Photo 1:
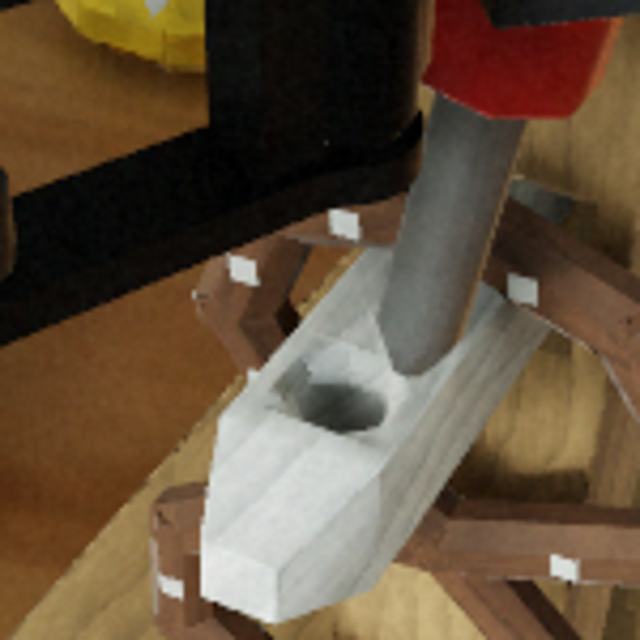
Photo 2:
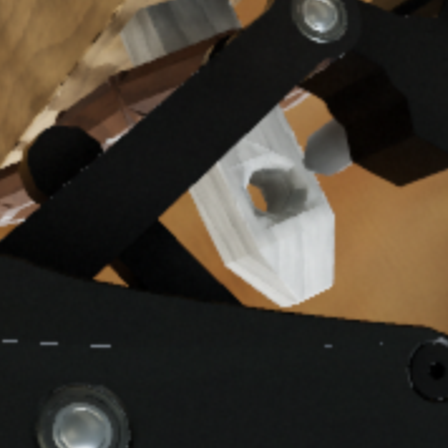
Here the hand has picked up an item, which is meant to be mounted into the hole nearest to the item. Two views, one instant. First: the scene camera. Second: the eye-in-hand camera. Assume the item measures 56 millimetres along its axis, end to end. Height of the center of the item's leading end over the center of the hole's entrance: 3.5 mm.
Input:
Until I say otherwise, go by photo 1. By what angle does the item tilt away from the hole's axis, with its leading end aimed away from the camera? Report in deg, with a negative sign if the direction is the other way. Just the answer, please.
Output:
0
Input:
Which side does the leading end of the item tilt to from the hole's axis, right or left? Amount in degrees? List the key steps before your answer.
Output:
Leading end at (407, 368)
20 mm back along its center line: (470, 151)
If it were straight, that would be at (428, 145)
The difference has a component of 42.2 px right
At about 15.01 px/mm, that's 42.2 / 15.01 = 2.8 mm
Its rear end leans asin(2.8 / 20) = 8° that way, so its leading end points left
So: left, 8 deg
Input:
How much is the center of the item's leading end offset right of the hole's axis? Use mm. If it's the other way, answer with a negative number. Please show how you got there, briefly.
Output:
Leading end at (407, 368), hole at (344, 388)
Gap along the axis ≈ 3.5 mm
Pushed straight in, it lands at (404, 402)
Its miss has a component of 60.8 px right
Scale that way ≈ 13.41 px/mm
Offset = 60.8 / 13.41 = 4.5 mm
So: 4.5
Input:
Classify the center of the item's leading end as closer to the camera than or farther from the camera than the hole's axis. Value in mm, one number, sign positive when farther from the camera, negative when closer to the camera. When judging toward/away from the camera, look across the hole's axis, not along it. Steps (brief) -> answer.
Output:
Photo 1: leading end at (407, 368), hole at (344, 388)
Photo 2: leading end at (310, 164), hole at (275, 186)
Let g be the gap along the axis, d the offset away from photo 1's camera, and s the offset to the right in photo 1
s ≈ 4.5 mm
In photo 1 it looks 1.9 mm out along the axis: 0.74 g + 0.67 d - 0.01 s = 1.9
In photo 2 it looks -0.3 mm across the axis (down is positive): -0.95 d - 0.3 s = -0.3
Solving: g = 3.6 mm, d = -1.1 mm
So: -1.1
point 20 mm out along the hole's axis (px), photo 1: (357, 172)
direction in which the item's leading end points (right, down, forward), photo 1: [-0.32, 0.71, 0.62]
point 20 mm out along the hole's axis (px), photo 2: (341, 148)
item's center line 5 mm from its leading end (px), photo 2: (329, 150)
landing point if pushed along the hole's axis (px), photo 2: (299, 170)
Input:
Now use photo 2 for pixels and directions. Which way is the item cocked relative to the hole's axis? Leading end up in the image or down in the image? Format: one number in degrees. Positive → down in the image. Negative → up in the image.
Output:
7
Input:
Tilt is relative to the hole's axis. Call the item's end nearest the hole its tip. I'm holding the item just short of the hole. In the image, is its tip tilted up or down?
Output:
Down
